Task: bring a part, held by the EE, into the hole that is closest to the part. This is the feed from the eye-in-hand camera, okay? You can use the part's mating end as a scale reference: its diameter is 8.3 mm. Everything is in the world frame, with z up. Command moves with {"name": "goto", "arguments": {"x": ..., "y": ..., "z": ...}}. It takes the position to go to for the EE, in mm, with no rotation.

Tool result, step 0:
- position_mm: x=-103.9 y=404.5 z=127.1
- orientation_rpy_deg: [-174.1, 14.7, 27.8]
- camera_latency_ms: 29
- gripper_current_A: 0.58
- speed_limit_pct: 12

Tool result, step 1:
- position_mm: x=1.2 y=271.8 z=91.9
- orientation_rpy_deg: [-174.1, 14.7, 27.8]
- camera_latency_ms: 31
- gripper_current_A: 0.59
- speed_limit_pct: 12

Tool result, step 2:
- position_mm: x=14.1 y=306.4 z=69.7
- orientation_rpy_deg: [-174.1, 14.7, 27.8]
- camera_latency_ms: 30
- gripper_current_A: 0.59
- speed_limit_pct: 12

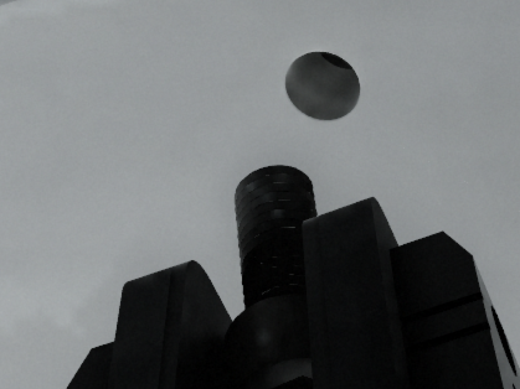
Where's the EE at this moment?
x=14.1 y=306.4 z=69.7
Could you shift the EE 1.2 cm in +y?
{"name": "goto", "arguments": {"x": 14.1, "y": 318.4, "z": 69.7}}
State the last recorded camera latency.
30 ms
